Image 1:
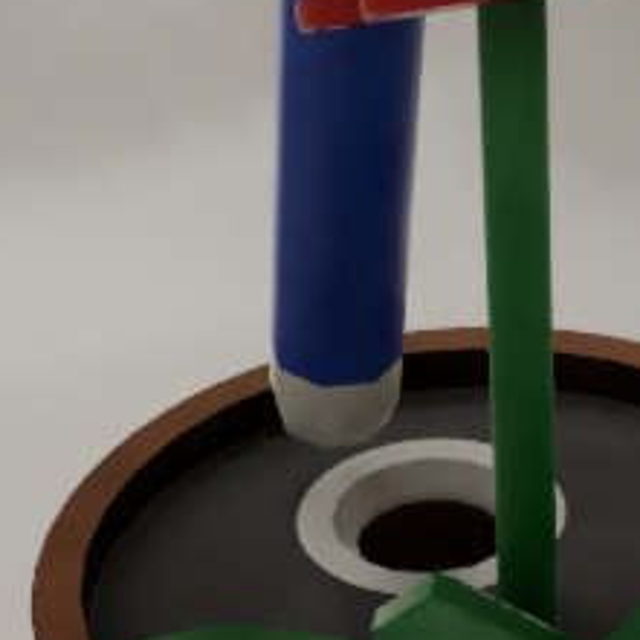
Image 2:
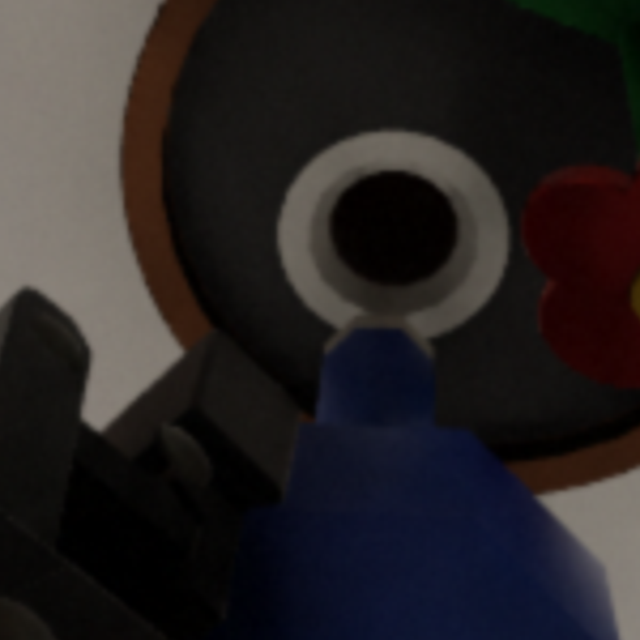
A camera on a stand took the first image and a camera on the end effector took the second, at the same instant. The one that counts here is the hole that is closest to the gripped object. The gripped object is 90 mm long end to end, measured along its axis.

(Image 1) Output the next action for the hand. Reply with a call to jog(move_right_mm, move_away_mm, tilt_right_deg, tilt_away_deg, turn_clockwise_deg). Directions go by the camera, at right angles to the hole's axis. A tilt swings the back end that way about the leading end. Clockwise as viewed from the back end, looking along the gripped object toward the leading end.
jog(7.4, -6.3, -6, 6, 0)
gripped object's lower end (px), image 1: (332, 415)
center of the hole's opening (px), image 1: (430, 513)
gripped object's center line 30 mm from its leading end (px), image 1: (347, 95)
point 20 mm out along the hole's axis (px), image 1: (418, 301)
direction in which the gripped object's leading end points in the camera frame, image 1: [-0.01, 0.72, 0.69]
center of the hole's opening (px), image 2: (392, 238)
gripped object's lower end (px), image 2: (378, 356)
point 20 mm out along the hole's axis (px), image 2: (385, 326)
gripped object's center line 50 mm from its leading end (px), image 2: (368, 558)
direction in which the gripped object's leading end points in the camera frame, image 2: [0.13, -0.23, 0.97]
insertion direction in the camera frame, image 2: [0.15, -0.36, 0.92]
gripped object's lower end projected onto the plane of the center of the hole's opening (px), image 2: (381, 329)
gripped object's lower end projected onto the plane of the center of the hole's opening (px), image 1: (338, 477)

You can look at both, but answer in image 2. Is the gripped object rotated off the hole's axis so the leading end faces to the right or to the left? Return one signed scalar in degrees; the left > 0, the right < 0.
1
